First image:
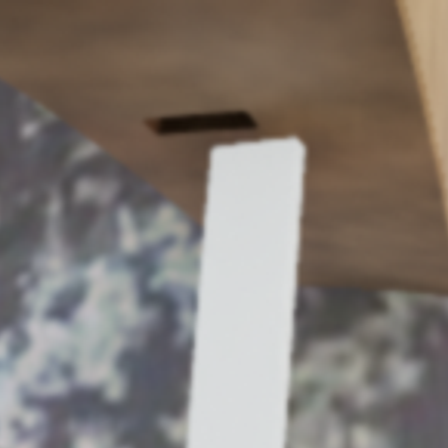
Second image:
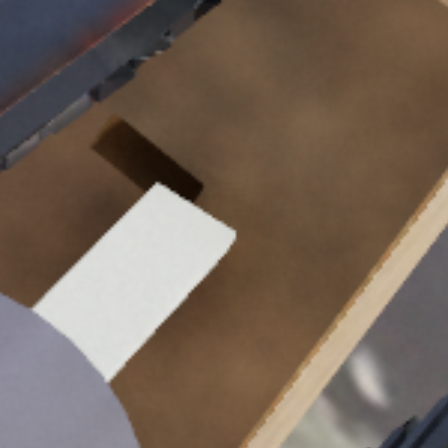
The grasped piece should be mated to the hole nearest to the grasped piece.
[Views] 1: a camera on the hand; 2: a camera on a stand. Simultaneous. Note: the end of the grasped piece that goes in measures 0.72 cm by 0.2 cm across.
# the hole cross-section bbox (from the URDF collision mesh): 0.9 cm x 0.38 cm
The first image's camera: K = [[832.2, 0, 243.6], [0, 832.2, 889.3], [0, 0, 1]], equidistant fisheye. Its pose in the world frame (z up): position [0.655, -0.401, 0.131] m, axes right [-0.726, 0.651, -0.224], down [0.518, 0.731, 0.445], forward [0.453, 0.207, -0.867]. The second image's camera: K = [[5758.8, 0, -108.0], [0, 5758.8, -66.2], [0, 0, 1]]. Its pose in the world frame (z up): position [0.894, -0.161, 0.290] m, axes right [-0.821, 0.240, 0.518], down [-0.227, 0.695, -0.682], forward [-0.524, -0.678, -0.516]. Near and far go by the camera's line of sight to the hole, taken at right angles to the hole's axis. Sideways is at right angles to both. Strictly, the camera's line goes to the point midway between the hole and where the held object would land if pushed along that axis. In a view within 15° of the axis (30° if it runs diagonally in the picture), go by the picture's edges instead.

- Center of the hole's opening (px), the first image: x=200, y=123
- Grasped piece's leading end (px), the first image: x=258, y=146
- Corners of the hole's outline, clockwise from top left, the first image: x=140, y=119, x=246, y=110, x=259, y=128, x=157, y=135
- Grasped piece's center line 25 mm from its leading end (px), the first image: x=236, y=424
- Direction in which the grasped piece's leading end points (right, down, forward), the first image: [0.07, -0.94, -0.35]
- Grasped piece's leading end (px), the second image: x=191, y=217
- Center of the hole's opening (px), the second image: x=146, y=166
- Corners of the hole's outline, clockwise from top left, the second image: x=113, y=111, x=205, y=185, x=180, y=220, x=88, y=146
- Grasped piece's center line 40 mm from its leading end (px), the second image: x=29, y=388
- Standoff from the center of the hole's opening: 0.0031 m
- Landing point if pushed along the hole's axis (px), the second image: x=207, y=202
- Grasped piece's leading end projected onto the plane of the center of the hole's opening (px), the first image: x=260, y=115
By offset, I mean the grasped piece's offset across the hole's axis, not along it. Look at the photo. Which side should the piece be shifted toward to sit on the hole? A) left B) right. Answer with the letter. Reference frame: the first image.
A
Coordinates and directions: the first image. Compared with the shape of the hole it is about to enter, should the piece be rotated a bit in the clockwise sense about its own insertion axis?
Yes
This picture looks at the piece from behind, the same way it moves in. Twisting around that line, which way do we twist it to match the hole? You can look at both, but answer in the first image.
Clockwise.
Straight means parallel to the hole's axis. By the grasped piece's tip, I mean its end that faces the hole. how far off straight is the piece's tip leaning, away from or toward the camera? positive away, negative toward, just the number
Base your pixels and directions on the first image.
+8°
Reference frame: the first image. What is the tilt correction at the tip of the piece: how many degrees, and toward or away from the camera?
8° toward the camera
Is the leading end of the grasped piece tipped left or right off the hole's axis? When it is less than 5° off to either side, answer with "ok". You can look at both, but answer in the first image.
ok
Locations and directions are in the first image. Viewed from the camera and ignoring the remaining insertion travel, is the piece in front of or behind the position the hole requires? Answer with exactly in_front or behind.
in_front
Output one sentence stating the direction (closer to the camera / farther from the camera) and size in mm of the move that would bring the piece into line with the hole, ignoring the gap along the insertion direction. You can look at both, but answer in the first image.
Move it 2.5 mm farther from the camera.
